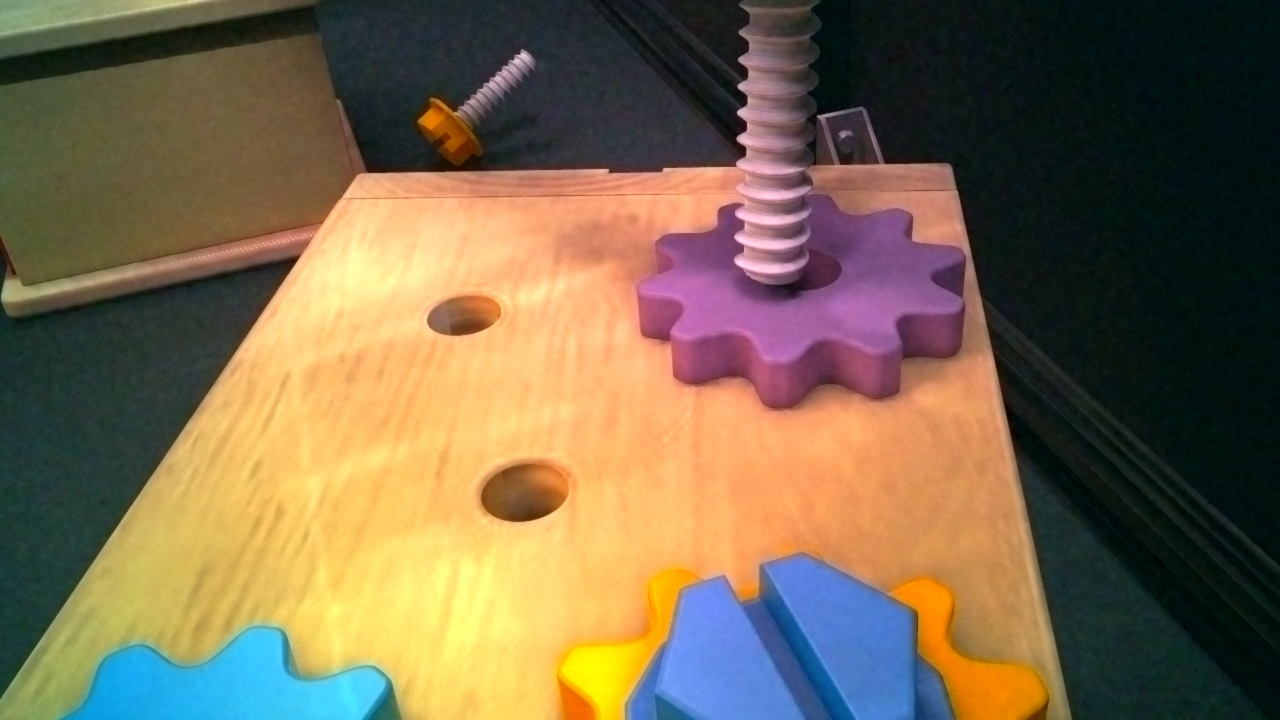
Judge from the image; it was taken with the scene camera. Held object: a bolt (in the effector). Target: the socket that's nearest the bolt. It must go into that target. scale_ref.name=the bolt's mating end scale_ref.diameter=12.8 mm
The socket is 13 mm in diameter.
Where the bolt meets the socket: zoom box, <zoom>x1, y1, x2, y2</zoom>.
<zoom>510, 50, 910, 450</zoom>
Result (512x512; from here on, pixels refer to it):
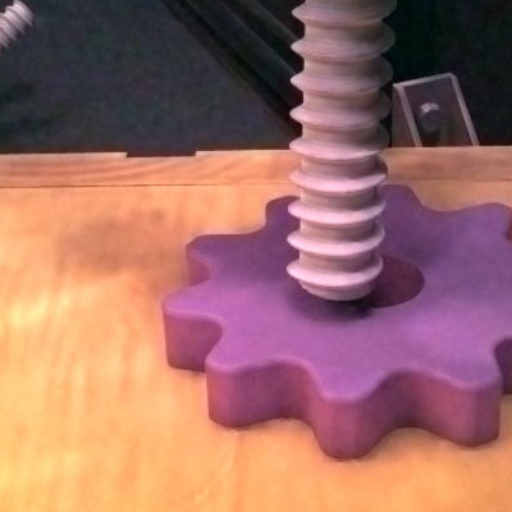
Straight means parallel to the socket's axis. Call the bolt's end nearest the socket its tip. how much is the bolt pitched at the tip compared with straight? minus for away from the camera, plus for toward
+6°
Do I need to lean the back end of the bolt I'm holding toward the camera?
Yes.
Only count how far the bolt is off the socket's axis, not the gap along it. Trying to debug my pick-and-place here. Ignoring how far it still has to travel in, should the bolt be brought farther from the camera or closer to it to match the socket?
Farther
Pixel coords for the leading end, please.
(330, 283)
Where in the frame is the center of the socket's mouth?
(372, 280)
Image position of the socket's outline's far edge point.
(371, 254)
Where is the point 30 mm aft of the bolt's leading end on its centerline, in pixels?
(338, 46)
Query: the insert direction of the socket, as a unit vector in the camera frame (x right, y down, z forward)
[0.07, 0.82, 0.57]
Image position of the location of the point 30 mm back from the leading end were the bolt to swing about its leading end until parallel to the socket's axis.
(326, 56)
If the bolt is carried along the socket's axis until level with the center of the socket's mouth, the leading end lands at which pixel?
(330, 303)
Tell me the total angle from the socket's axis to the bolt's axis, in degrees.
7 deg
